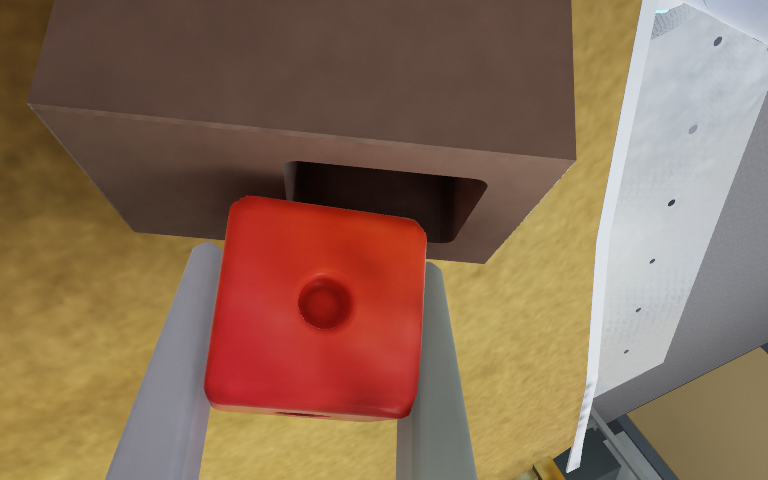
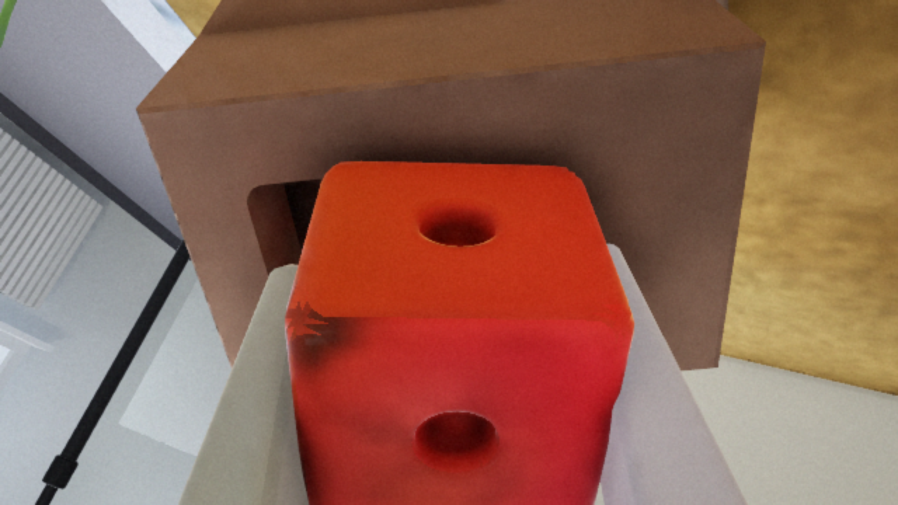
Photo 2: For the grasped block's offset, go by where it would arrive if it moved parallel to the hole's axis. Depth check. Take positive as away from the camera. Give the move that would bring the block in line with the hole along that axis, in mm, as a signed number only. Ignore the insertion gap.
+6
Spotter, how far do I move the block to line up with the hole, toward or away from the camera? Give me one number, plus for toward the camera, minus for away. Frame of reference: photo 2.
-6 mm
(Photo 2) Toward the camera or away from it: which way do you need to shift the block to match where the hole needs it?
Away
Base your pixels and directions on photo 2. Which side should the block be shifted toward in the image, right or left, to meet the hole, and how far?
Left, 10 mm
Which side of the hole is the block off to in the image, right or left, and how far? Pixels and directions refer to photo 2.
Right, 10 mm
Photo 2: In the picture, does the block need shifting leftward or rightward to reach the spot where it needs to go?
It needs shifting leftward.
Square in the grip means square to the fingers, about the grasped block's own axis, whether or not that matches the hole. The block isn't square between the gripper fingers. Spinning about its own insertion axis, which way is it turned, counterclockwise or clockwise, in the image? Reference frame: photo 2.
clockwise
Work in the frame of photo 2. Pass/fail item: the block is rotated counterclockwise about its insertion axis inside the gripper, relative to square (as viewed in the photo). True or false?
False
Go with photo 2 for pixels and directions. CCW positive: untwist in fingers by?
+6°
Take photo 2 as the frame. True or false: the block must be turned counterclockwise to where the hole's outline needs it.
True
